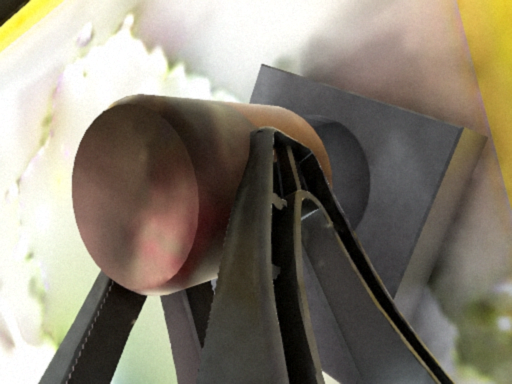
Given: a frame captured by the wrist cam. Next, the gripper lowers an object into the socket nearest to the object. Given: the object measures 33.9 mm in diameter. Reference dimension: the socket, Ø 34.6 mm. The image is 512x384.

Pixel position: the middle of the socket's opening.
(305, 184)

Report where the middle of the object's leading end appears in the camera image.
(264, 181)

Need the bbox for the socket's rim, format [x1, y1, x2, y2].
[251, 115, 370, 253]

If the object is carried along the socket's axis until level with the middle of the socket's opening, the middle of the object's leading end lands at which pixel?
(304, 184)

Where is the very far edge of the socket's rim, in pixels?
(251, 180)

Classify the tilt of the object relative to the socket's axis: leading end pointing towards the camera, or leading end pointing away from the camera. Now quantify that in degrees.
3° away

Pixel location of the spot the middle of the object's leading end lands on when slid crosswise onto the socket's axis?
(266, 181)

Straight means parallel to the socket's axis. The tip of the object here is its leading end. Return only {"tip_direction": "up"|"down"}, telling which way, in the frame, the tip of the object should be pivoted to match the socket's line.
{"tip_direction": "down"}

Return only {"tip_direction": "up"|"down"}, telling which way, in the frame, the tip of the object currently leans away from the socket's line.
{"tip_direction": "up"}

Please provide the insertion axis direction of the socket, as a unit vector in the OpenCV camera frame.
[0.61, 0.03, 0.79]

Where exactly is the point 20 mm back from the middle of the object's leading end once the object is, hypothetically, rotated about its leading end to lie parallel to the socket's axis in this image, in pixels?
(203, 176)

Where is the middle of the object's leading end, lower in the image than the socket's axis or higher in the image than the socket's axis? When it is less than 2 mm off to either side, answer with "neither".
neither
